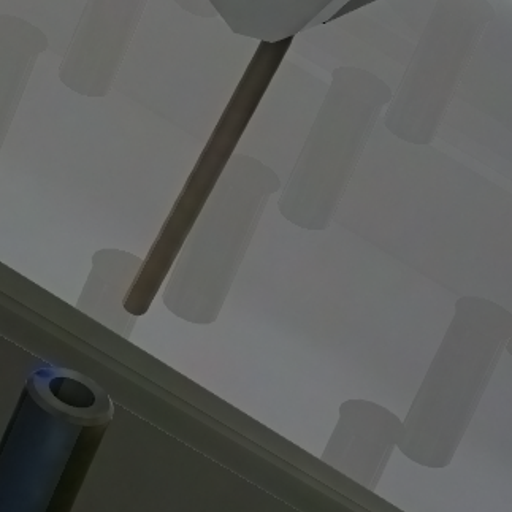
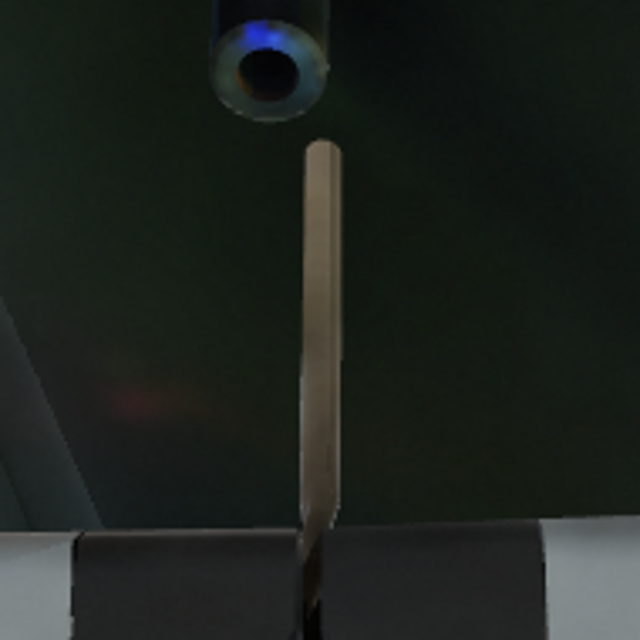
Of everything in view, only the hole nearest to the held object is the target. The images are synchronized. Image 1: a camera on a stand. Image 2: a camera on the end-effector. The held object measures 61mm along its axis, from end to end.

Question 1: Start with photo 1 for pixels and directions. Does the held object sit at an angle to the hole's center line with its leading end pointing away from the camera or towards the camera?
Away
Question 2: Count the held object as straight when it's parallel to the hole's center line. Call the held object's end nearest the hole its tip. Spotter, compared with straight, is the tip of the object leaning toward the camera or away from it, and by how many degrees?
Away from the camera, 2°
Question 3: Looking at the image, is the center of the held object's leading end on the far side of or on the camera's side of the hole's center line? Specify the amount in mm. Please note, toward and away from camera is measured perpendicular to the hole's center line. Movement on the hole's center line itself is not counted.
Far side, 3 mm
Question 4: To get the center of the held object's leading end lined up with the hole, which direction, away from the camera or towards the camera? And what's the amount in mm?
Towards, 3 mm
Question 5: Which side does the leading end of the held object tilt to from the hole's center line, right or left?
Left
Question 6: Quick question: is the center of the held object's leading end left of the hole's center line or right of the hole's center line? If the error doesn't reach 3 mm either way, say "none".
none
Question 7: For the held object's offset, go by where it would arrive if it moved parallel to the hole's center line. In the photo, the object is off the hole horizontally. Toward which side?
The right side
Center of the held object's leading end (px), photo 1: (133, 308)
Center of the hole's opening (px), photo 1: (71, 392)
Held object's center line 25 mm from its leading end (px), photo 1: (272, 49)
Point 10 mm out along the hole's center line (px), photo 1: (118, 286)
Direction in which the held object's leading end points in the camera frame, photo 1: [-0.39, 0.75, 0.54]
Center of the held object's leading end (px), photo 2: (323, 151)
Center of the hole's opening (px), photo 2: (267, 75)
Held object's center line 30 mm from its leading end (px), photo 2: (319, 548)
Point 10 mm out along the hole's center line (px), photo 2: (263, 176)
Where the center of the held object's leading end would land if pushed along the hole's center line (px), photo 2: (324, 79)
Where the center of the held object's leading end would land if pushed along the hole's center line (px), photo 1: (100, 383)
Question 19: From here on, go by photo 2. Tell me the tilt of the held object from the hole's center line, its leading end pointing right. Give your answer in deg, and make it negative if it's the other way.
0
